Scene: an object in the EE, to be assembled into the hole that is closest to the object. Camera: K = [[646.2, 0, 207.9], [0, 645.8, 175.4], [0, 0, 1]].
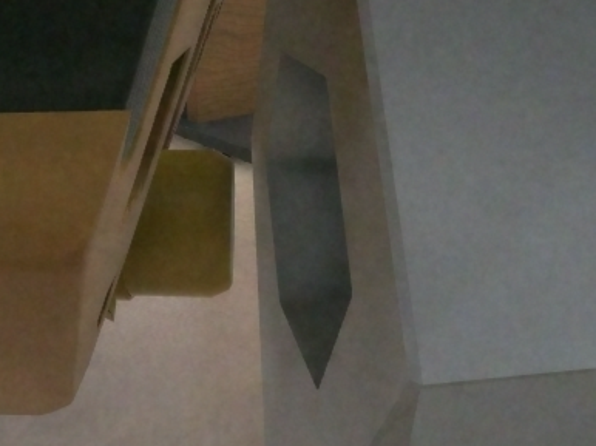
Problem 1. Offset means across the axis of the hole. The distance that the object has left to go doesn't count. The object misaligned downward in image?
Yes
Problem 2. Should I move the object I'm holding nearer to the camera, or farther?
I should move it nearer.
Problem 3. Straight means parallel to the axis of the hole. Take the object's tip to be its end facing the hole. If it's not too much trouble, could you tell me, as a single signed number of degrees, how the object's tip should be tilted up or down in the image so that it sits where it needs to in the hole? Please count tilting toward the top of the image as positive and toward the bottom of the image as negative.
+5°
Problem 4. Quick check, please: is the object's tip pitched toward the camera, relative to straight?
Yes
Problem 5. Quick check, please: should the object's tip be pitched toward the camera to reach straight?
No
